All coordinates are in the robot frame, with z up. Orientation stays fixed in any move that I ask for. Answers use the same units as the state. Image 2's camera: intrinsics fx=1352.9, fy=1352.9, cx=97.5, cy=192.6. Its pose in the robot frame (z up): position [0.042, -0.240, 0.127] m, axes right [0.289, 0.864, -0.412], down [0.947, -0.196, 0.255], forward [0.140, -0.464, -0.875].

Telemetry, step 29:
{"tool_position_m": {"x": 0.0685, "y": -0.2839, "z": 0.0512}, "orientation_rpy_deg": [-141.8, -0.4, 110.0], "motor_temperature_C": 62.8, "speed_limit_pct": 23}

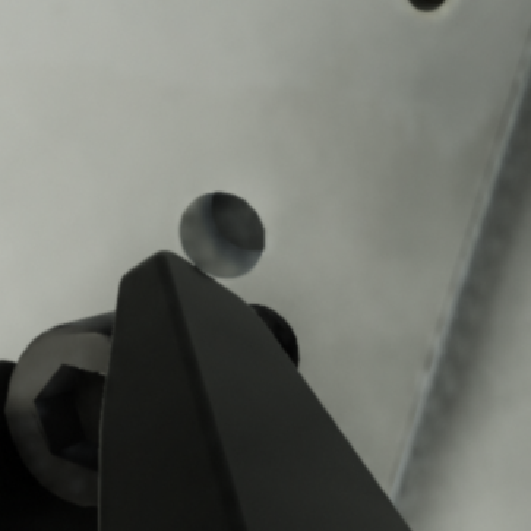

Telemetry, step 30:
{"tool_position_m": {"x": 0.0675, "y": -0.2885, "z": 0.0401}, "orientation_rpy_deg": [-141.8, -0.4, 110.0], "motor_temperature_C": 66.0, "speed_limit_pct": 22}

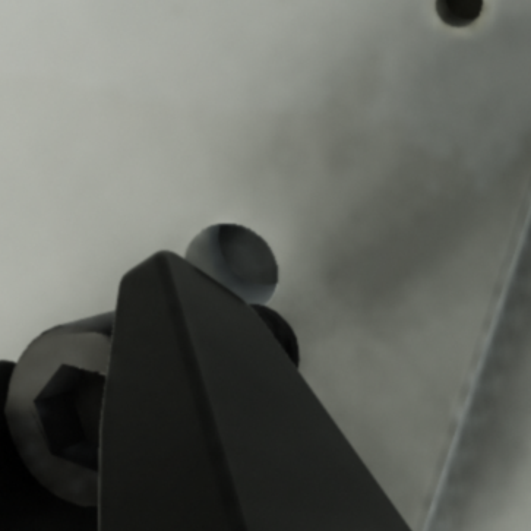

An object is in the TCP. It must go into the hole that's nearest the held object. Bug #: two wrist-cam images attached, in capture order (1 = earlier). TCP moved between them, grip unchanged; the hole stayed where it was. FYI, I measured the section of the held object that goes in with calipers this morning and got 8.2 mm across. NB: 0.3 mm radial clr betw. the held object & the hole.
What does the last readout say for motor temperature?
66.0 C
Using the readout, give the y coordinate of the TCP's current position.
-0.2885 m
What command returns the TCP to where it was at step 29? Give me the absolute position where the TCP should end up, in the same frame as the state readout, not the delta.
{"x": 0.0685, "y": -0.2839, "z": 0.0512}
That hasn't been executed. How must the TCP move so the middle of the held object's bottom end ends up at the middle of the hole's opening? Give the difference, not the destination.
{"x": -0.0056, "y": -0.0034, "z": -0.0073}
